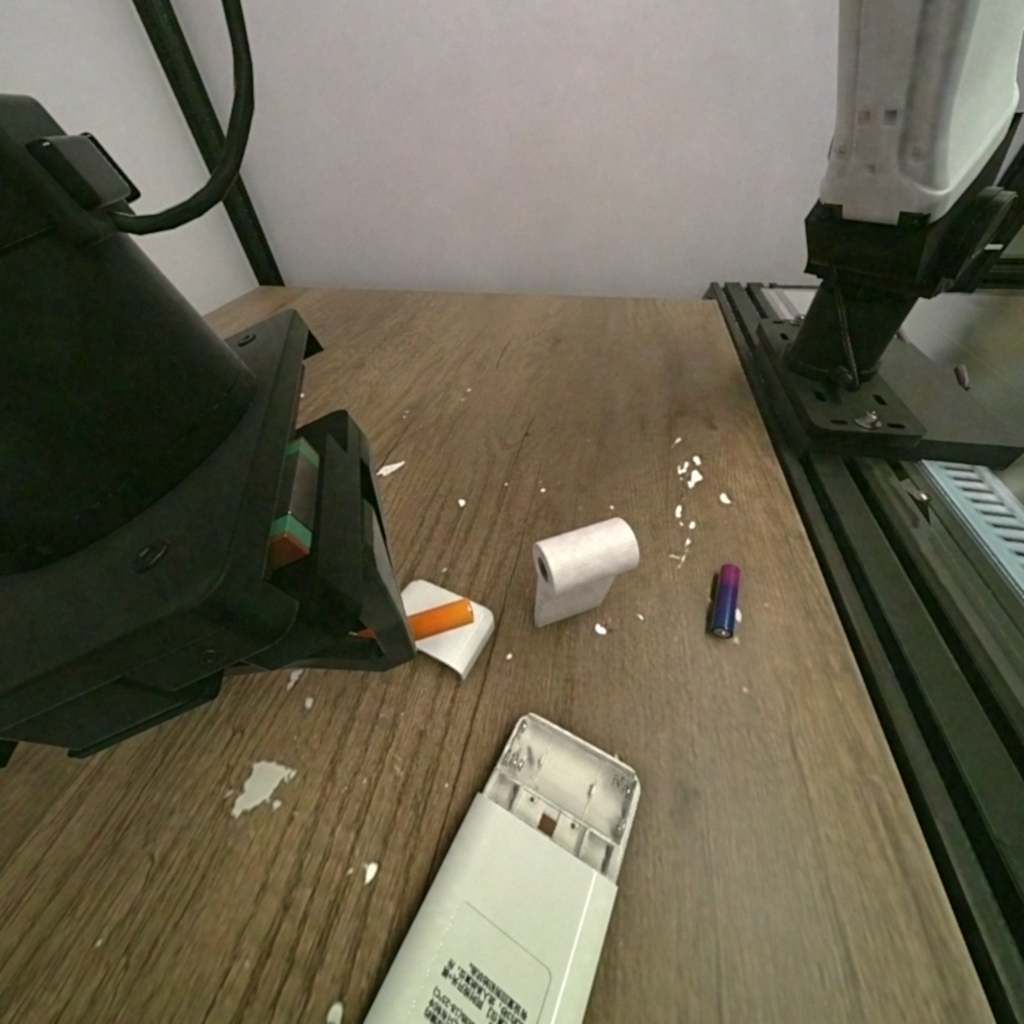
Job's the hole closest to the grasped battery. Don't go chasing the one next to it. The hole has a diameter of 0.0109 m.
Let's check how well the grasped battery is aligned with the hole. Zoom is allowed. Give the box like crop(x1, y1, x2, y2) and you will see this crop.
crop(390, 520, 590, 720)
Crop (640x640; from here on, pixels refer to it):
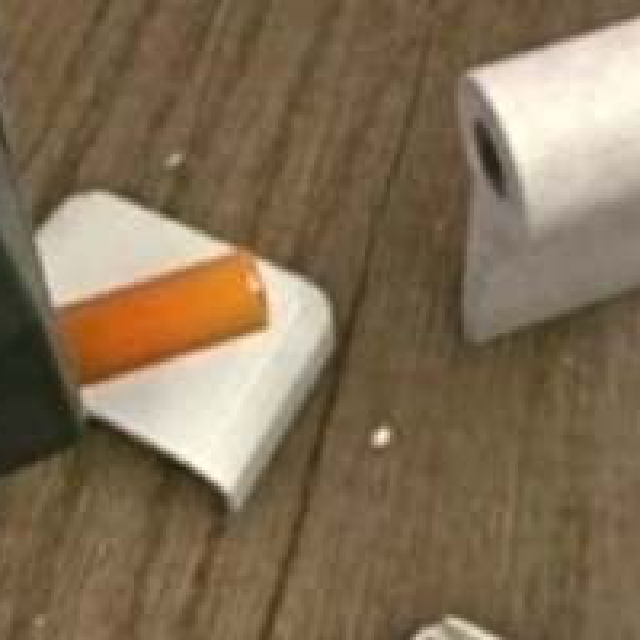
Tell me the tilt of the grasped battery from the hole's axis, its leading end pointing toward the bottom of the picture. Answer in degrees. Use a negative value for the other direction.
1
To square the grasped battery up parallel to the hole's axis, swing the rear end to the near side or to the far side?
Near side
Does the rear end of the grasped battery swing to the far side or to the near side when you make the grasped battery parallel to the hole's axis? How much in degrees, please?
6 degrees to the near side
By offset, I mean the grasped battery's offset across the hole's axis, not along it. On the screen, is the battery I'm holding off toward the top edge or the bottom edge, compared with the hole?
bottom
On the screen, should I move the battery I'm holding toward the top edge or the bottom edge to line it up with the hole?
top
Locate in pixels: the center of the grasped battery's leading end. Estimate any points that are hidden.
(261, 286)
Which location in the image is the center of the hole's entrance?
(489, 158)
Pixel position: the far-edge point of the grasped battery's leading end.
(264, 285)
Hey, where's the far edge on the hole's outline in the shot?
(480, 162)
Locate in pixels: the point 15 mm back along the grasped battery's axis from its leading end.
(142, 324)
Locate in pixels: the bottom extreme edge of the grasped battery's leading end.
(273, 327)
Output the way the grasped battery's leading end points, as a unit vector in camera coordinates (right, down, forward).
[0.95, -0.28, 0.10]
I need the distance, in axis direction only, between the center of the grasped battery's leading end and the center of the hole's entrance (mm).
32
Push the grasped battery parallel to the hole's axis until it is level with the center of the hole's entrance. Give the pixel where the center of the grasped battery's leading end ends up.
(504, 204)
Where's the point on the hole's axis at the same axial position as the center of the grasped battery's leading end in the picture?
(247, 238)
